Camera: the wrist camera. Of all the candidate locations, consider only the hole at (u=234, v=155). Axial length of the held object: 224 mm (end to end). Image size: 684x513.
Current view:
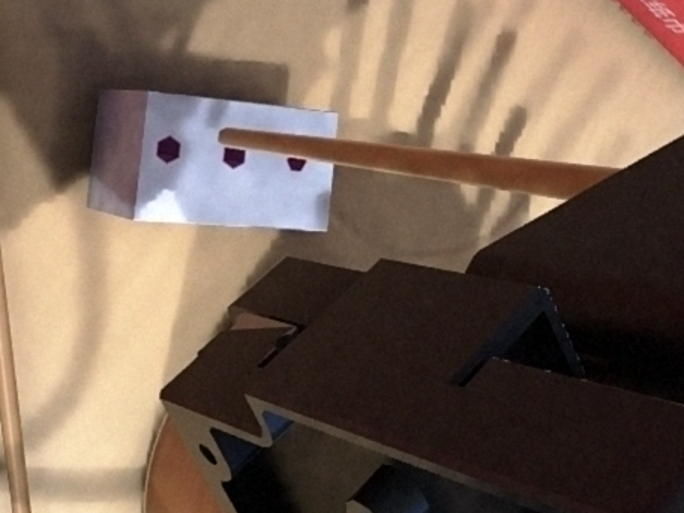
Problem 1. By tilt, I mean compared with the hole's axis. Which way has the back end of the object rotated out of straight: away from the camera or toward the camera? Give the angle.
Away from the camera, 4°
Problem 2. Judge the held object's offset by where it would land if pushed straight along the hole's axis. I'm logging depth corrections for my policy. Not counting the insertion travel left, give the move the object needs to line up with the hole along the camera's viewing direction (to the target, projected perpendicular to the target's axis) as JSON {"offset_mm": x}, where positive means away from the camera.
{"offset_mm": 8}
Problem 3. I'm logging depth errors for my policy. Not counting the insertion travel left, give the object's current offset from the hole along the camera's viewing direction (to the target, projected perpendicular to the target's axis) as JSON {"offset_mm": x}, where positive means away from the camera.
{"offset_mm": -8}
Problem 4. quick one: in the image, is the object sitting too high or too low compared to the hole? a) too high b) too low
a
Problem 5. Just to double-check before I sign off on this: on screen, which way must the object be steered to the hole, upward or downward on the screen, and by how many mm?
Downward, 4 mm
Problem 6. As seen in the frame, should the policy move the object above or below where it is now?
Below
